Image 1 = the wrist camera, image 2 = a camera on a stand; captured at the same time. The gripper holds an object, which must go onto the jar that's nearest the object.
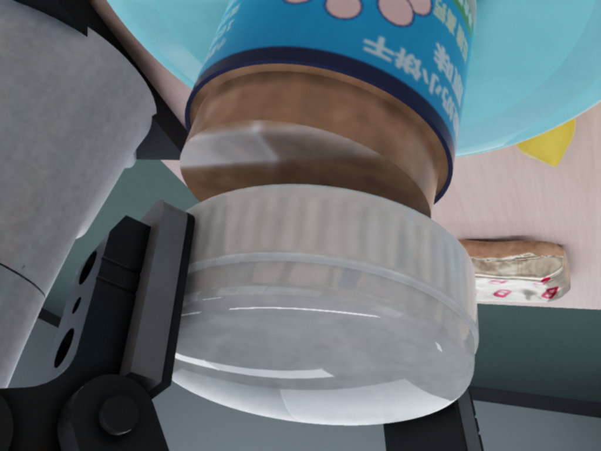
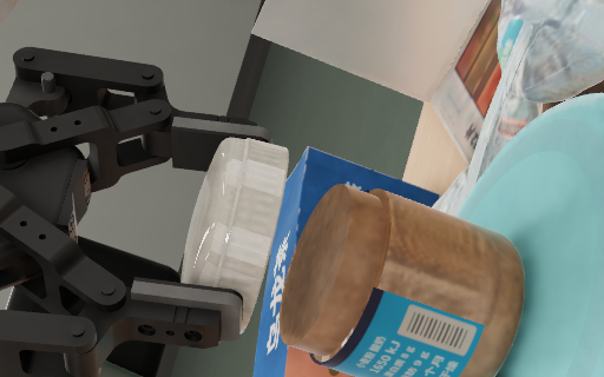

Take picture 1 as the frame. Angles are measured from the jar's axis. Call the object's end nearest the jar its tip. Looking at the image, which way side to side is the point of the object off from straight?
Left
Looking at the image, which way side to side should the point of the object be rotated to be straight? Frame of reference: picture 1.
Right
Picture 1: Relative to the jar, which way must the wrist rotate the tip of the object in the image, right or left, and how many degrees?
Right, 7 degrees
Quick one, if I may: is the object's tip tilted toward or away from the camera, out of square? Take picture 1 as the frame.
Away
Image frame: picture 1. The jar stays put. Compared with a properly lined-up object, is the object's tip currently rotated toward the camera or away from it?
The tip is rotated 8° away from the camera.
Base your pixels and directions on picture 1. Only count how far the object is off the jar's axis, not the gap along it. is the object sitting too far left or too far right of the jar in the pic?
too far right
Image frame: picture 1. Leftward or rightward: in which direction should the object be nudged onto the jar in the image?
Leftward
